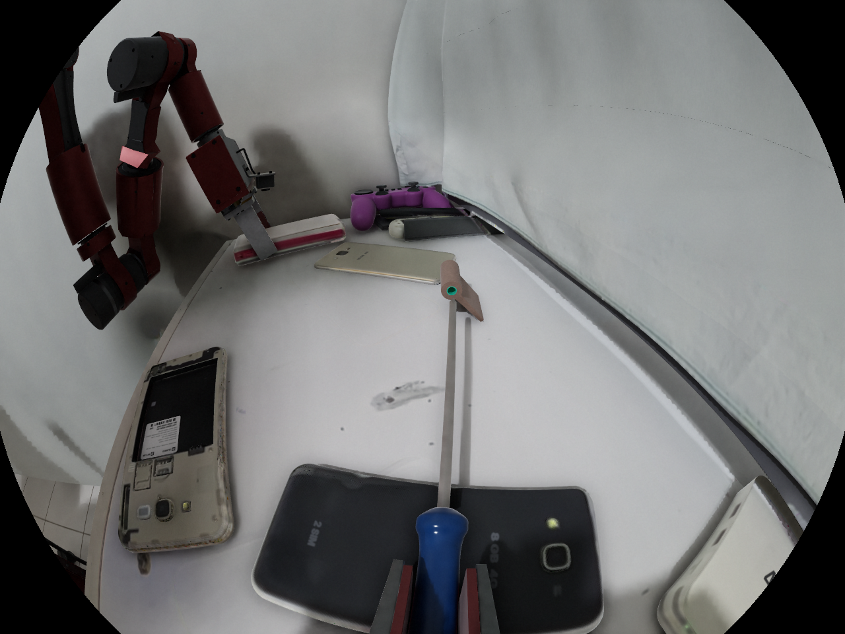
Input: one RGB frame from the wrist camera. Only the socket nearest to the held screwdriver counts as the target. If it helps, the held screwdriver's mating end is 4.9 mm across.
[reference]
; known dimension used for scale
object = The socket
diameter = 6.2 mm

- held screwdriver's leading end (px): (453, 298)
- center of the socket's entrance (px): (451, 290)
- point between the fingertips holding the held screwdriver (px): (437, 585)
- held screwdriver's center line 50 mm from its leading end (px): (451, 348)
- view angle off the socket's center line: 30°
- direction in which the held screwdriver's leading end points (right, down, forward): [0.09, -0.61, 0.78]
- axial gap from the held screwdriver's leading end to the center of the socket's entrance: 0.012 m
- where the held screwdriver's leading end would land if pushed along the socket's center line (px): (452, 290)
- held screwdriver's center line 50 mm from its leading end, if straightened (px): (457, 344)
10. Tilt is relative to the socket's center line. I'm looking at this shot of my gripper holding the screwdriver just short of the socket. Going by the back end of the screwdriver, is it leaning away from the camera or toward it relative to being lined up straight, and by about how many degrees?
Away from the camera, 3°
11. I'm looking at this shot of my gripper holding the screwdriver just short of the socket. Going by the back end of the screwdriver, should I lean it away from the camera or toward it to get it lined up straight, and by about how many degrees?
Toward the camera, 3°
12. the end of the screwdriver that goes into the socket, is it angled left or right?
right
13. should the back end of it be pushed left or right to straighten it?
right
